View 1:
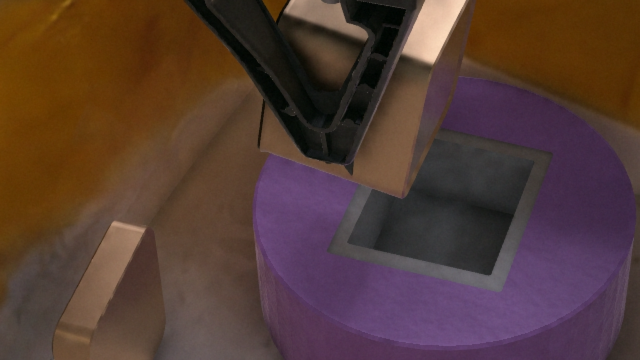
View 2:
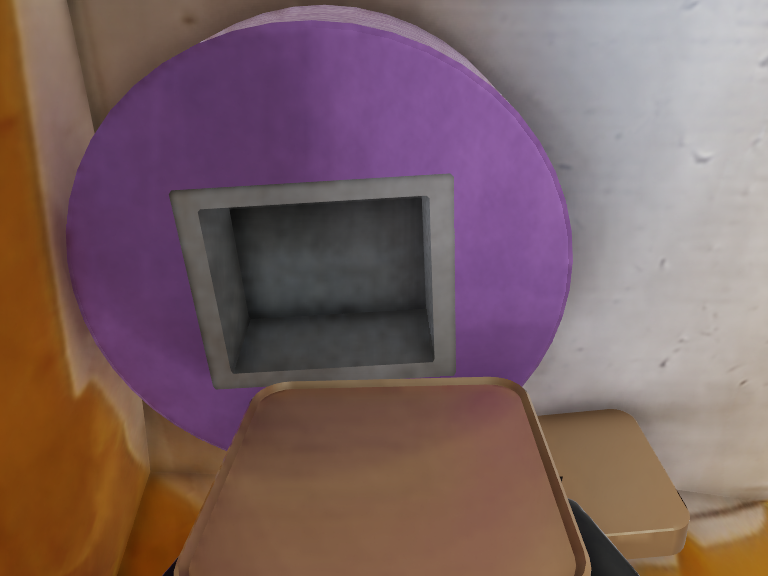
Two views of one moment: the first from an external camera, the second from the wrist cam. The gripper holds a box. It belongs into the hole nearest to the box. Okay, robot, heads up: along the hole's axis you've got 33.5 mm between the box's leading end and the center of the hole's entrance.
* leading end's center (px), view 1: (356, 129)
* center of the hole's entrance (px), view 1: (442, 200)
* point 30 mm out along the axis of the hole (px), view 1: (444, 123)
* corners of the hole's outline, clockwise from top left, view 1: (399, 130), (535, 160), (490, 277), (346, 243)
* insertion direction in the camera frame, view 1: [0.04, 0.71, 0.71]
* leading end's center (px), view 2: (393, 472)
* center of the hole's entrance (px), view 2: (323, 291)
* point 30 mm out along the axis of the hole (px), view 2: (312, 376)
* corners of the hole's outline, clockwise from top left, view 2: (195, 209), (431, 195), (434, 362), (231, 373)
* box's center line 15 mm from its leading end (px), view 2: (391, 531)
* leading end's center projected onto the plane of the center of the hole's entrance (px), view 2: (388, 364)
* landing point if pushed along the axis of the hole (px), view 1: (359, 216)
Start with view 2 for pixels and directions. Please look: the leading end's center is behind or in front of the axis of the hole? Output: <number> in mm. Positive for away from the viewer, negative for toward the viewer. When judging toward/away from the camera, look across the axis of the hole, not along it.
19.0
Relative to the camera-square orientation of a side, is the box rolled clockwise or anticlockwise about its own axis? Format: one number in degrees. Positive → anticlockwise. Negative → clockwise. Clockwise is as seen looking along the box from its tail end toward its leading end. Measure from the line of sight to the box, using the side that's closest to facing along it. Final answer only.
4
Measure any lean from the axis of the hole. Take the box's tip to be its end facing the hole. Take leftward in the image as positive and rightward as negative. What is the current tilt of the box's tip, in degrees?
-4°
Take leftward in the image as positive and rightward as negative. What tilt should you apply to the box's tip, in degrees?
4°
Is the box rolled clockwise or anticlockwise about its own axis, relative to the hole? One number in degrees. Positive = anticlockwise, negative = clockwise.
0
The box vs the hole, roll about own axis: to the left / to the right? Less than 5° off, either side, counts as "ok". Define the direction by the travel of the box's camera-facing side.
ok
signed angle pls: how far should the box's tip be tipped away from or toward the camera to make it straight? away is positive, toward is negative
-8°
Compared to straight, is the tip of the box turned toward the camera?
No
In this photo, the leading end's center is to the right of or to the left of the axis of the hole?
right
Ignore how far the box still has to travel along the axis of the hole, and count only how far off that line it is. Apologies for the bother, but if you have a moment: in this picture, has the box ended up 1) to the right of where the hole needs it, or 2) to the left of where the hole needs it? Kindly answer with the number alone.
1
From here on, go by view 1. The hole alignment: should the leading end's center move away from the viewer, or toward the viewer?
away
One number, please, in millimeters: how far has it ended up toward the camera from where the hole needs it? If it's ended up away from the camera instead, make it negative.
+5.9 mm
